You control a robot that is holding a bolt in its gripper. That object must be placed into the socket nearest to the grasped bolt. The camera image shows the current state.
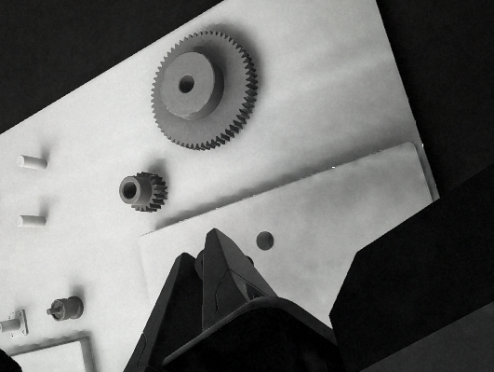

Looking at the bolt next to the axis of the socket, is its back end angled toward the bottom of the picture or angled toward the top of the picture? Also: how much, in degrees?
Can't tell exactly from this view: probably between 32 deg up and 2 deg down. I'd look again from closer, or from another side.
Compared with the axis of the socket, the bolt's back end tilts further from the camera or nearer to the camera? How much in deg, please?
Hard to tell from this view: probably between 25 deg nearer and 10 deg further. A closer look or another angle would help.
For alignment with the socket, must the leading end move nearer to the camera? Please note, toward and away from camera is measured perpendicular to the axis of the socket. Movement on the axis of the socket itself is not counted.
no
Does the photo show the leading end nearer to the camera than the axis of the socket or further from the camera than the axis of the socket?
nearer
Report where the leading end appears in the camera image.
[245, 265]
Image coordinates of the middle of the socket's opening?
[264, 240]
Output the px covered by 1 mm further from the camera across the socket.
1.9
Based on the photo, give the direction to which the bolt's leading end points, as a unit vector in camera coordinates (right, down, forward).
[0.50, 0.09, 0.86]
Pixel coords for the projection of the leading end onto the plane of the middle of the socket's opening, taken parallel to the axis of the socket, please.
[276, 261]
